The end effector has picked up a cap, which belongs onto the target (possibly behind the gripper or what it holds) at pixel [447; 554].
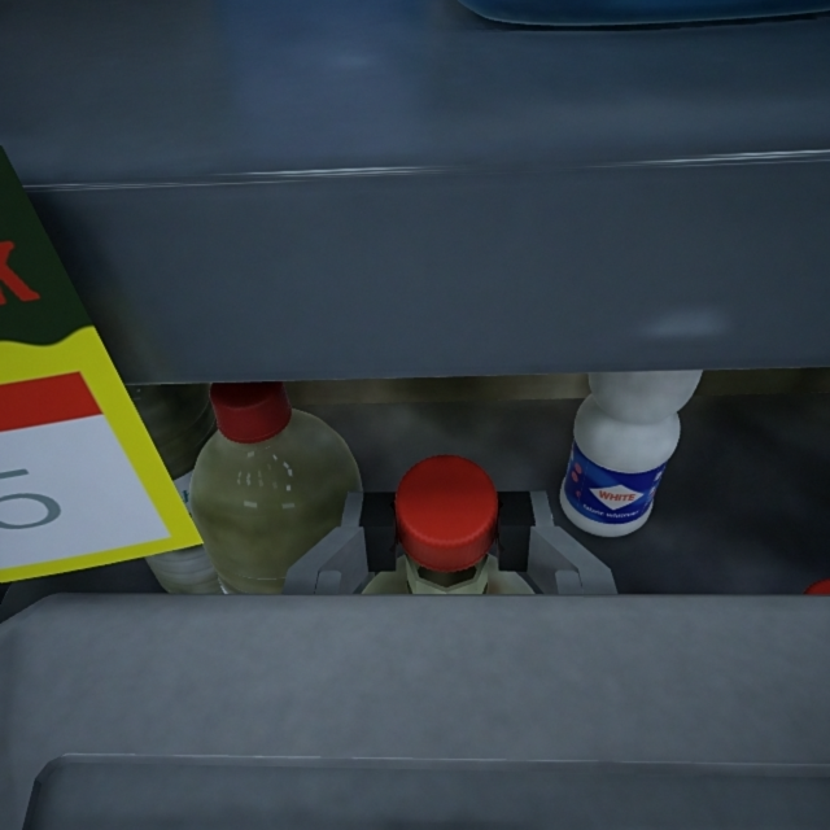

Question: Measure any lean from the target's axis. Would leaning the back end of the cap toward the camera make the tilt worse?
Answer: Yes
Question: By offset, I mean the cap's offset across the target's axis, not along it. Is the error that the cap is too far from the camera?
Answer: Yes
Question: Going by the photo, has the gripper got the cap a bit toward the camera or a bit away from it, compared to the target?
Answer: A bit away from the camera, 6.7 mm.
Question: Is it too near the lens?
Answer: No
